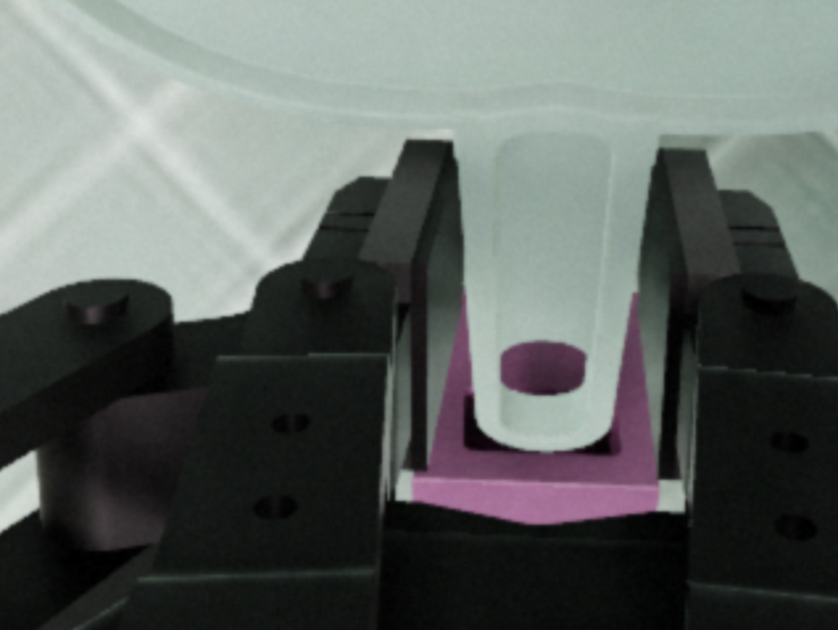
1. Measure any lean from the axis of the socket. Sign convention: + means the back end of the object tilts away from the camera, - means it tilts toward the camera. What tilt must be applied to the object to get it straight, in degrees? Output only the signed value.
+12
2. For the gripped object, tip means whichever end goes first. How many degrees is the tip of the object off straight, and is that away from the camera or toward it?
12°, away from the camera
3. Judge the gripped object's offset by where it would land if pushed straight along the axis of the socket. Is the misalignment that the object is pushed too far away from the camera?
No
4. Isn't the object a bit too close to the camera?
Yes
